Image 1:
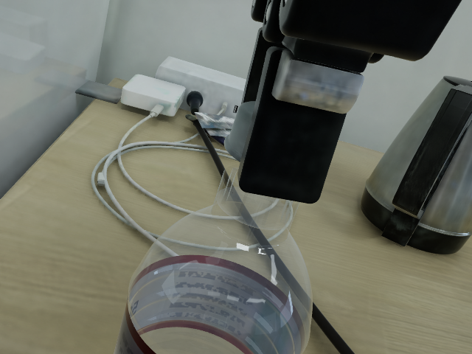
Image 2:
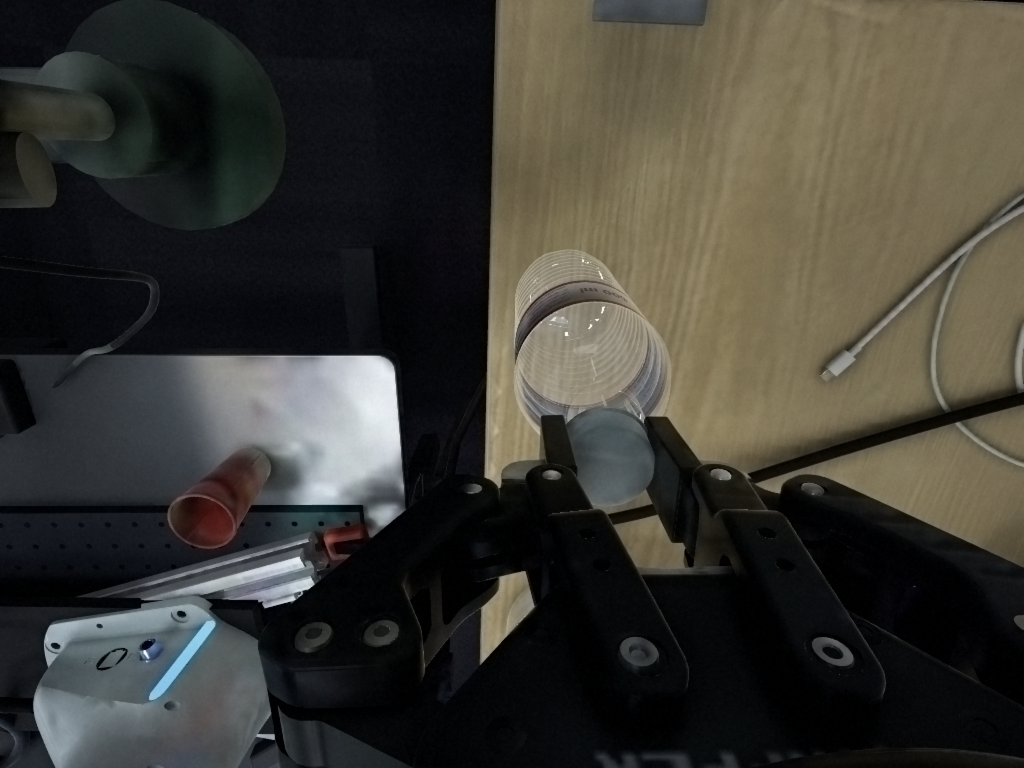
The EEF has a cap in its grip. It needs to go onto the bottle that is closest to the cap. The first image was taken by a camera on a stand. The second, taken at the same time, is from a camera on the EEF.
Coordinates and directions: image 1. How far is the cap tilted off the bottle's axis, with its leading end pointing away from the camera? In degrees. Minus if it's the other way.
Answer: -1

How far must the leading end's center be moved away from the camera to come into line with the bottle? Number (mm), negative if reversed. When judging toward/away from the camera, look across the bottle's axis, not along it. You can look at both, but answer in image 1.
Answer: 4
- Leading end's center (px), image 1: [271, 157]
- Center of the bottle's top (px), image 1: [262, 183]
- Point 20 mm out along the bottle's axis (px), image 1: [283, 123]
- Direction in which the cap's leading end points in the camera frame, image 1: [-0.28, 0.88, 0.39]
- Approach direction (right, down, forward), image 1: [-0.28, 0.87, 0.40]
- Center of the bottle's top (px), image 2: [610, 435]
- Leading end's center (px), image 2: [603, 448]
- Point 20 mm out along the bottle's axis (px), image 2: [620, 467]
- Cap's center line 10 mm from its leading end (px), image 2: [608, 465]
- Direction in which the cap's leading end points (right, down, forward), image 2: [0.00, -0.39, 0.92]
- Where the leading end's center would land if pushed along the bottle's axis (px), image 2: [598, 432]
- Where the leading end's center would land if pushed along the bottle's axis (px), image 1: [261, 188]
